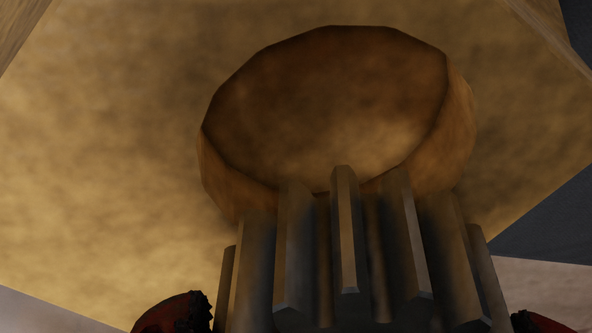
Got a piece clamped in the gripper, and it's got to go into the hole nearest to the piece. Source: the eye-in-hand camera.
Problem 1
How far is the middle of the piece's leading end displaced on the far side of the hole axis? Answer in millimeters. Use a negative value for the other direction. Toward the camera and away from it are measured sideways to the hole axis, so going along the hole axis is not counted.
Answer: 17.8

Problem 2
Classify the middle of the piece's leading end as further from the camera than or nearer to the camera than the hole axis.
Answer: further

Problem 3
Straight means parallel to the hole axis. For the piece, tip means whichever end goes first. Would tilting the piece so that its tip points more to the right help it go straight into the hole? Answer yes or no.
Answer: no

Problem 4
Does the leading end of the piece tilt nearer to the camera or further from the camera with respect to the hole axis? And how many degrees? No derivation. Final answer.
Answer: 5.9 deg further

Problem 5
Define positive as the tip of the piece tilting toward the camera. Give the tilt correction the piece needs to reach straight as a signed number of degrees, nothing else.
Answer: 5.9
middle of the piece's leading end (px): (354, 269)
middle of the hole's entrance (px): (338, 151)
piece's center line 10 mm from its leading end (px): (357, 316)
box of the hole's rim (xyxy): [196, 25, 476, 250]
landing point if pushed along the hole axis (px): (344, 231)
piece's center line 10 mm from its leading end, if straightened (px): (366, 318)
